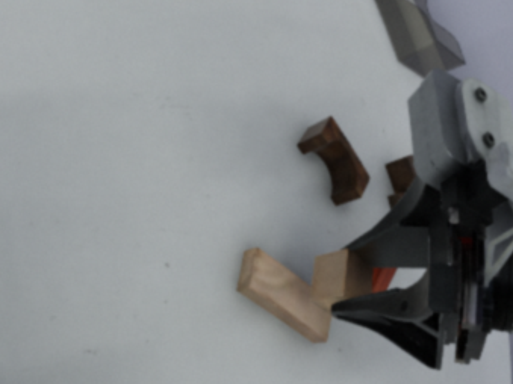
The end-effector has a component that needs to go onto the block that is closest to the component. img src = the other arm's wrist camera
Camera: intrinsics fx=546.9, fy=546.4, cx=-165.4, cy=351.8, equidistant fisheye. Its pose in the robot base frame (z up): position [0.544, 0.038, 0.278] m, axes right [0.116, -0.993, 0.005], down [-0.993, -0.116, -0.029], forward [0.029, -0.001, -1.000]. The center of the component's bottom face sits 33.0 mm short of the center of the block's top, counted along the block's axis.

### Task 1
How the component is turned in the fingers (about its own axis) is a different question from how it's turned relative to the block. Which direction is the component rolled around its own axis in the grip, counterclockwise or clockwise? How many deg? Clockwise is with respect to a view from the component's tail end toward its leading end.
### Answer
2° clockwise

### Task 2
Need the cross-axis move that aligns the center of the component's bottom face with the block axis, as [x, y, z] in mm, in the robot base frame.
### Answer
[-1.0, -5.0, 0.0]

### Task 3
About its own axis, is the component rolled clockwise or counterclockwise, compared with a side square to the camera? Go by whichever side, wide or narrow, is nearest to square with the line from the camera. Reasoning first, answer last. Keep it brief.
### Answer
Across its leading end, its midline runs from [322, 310] to [327, 265]
Square to the camera, that would run from [329, 311] to [321, 263]
So it's rolled about 29° clockwise
Final answer: clockwise

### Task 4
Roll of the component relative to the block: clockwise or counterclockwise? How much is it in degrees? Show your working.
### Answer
Across its leading end, its midline runs from [322, 310] to [327, 265]
Matched to the block, that would run from [321, 309] to [328, 266]
So it's rolled about 2° counterclockwise
Final answer: 2° counterclockwise

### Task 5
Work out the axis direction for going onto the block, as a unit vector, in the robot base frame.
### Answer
[0.00, 0.00, -1.00]

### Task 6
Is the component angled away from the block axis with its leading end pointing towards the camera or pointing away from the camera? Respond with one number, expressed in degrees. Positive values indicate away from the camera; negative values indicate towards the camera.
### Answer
1

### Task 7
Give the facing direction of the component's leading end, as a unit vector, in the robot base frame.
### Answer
[0.00, -0.02, -1.00]
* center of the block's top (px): [295, 296]
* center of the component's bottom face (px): [325, 287]
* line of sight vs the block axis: 49°
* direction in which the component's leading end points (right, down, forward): [0.01, 0.03, 1.00]
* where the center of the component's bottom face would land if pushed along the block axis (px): [291, 293]
